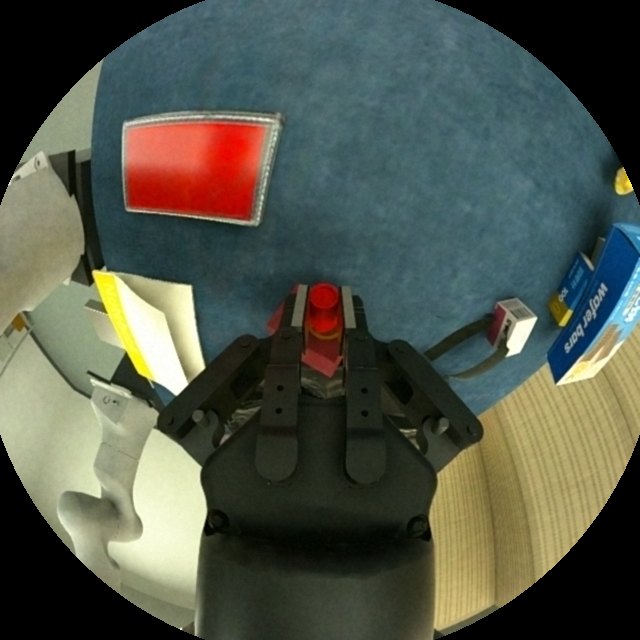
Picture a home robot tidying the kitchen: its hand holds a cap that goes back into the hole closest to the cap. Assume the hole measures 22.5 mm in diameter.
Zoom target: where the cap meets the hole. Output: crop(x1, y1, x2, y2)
crop(270, 280, 370, 380)
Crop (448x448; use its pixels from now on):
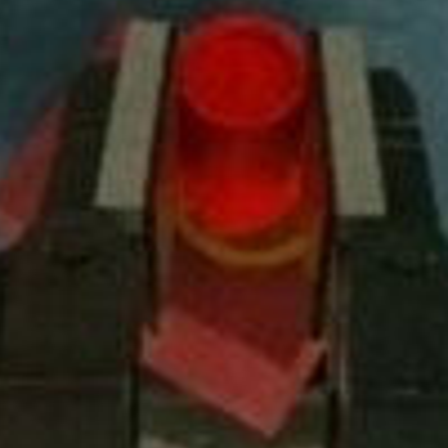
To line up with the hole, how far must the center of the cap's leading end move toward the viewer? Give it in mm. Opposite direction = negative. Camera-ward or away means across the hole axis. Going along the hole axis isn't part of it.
-2.9
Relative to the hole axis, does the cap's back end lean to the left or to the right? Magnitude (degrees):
1° left
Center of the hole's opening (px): [252, 187]
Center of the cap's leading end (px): [237, 183]
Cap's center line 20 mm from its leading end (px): [240, 114]
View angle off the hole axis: 27°
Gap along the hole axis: 6.6 mm
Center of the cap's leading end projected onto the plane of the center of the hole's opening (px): [236, 202]
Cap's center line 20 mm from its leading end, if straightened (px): [242, 114]
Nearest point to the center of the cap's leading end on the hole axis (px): [254, 167]
